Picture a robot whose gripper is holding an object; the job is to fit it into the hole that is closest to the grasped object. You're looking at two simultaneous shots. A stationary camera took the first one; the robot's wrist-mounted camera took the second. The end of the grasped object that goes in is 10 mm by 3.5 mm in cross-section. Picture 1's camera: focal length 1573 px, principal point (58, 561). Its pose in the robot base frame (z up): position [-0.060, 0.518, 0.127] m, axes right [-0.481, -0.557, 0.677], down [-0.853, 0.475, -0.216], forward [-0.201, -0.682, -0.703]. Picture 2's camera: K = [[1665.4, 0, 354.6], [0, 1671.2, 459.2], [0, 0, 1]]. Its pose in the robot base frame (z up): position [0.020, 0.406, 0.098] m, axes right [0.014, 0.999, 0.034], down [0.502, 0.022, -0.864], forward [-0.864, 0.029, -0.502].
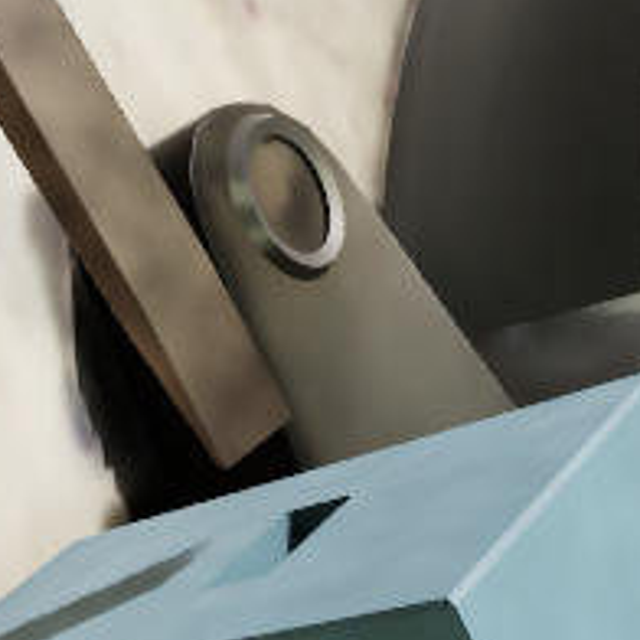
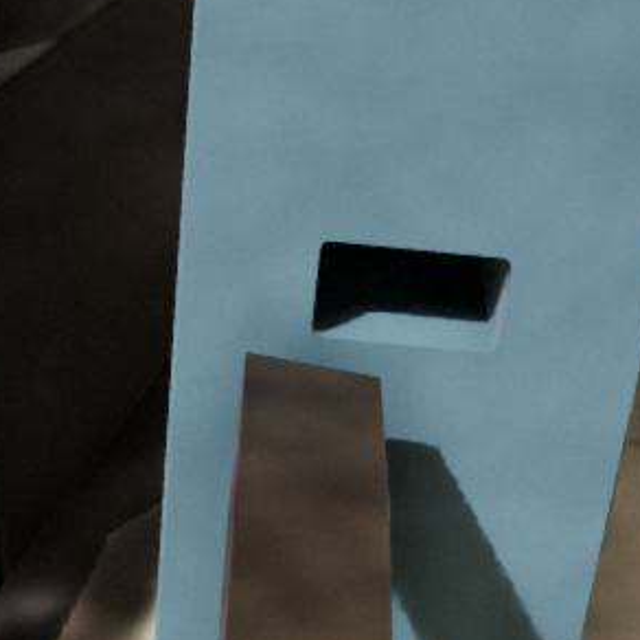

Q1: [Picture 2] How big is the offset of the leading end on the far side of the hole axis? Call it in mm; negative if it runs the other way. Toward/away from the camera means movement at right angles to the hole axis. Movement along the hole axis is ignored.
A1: +2
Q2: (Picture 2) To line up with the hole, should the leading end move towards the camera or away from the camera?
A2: Towards
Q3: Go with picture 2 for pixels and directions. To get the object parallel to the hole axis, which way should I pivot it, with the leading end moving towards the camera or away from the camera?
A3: Away
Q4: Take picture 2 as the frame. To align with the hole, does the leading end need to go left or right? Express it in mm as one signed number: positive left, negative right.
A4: -7
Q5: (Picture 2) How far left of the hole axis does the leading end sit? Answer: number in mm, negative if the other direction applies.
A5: +7
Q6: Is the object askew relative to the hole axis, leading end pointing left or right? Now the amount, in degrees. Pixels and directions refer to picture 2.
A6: Right, 0.7 degrees
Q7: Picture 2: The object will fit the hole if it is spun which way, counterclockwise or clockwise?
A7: counterclockwise
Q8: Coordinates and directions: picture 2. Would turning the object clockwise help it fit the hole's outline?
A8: No.
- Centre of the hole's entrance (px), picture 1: (278, 541)
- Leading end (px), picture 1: (258, 443)
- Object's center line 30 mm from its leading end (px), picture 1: (81, 151)
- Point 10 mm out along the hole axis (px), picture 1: (224, 440)
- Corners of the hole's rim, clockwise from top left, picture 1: (199, 591), (287, 511), (354, 493), (267, 575)
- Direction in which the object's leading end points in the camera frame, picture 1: [0.53, 0.84, 0.14]
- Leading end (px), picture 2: (312, 368)
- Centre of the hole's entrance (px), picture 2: (410, 298)
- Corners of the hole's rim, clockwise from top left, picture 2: (321, 240), (512, 259), (496, 353), (310, 336)
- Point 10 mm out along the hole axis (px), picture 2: (416, 357)
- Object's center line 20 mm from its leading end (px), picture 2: (307, 535)
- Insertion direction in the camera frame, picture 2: [-0.01, -0.50, 0.86]
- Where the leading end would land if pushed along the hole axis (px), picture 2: (313, 326)
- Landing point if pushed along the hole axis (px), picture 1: (293, 510)
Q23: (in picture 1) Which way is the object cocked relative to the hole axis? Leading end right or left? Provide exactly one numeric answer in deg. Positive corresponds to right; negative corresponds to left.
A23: +3.4
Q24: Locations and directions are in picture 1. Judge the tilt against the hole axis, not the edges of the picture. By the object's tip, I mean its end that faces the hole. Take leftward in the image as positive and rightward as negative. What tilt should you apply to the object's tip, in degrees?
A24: 3.4°
